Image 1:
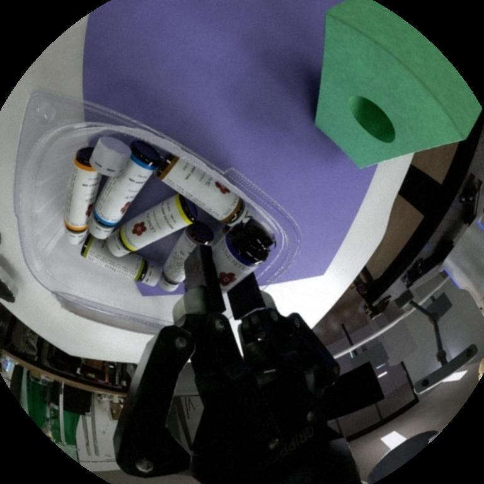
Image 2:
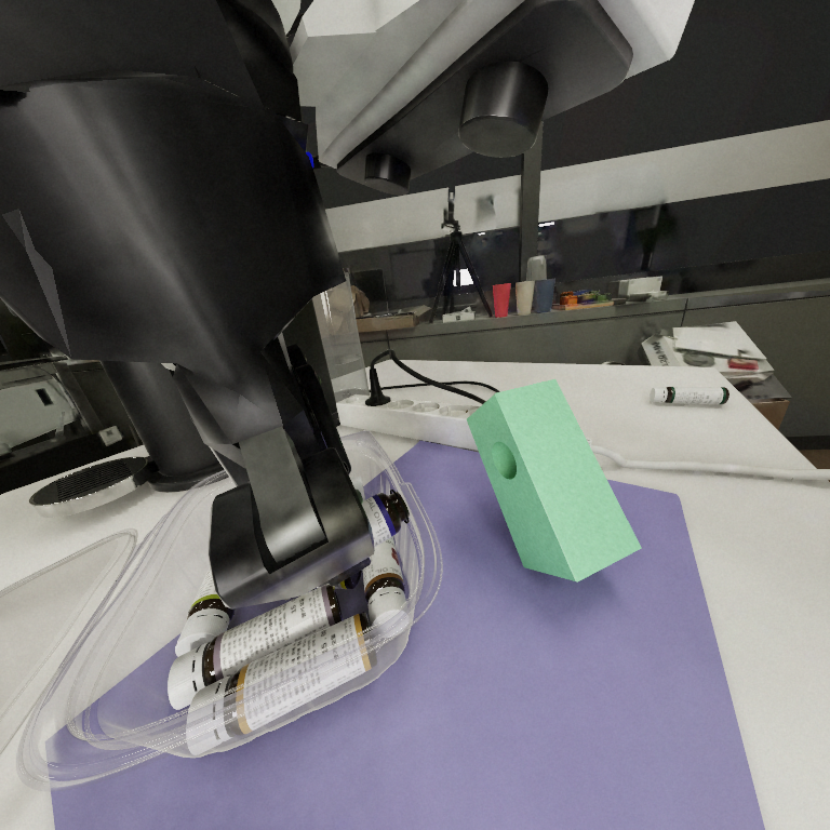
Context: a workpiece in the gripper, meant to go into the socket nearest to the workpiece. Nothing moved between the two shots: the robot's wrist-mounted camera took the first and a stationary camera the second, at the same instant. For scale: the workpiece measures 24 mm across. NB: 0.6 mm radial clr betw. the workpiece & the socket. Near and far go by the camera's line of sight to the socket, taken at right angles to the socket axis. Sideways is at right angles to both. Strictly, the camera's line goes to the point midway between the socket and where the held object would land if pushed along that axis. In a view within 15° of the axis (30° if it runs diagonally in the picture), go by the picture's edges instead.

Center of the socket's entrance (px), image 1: (371, 119)
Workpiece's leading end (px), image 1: (262, 229)
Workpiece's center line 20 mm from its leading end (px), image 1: (238, 253)
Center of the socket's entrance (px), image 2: (503, 460)
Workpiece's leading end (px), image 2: (402, 504)
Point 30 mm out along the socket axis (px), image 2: (463, 473)
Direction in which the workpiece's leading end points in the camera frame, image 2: [0.86, -0.39, 0.34]
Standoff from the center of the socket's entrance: 72 mm
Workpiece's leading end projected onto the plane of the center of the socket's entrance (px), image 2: (507, 468)
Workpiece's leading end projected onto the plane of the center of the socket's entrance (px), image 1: (368, 124)
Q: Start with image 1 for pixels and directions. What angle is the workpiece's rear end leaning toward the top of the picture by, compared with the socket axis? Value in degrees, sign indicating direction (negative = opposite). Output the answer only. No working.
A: 0
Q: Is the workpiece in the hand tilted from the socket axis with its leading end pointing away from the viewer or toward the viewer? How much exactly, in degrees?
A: 11° toward
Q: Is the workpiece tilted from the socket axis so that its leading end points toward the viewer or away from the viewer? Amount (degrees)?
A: 11° toward
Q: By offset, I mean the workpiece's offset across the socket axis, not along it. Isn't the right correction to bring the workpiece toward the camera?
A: Yes
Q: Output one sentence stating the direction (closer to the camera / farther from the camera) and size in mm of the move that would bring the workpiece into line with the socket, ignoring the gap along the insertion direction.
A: Move it 6 mm closer to the camera.
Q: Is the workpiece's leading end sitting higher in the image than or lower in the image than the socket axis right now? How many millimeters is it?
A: 0 mm
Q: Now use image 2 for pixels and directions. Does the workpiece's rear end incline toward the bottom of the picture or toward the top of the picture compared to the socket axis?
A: Down
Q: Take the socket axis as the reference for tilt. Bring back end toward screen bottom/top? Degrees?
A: Toward screen top, 11°
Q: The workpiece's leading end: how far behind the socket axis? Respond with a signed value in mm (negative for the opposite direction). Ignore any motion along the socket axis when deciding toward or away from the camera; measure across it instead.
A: -1
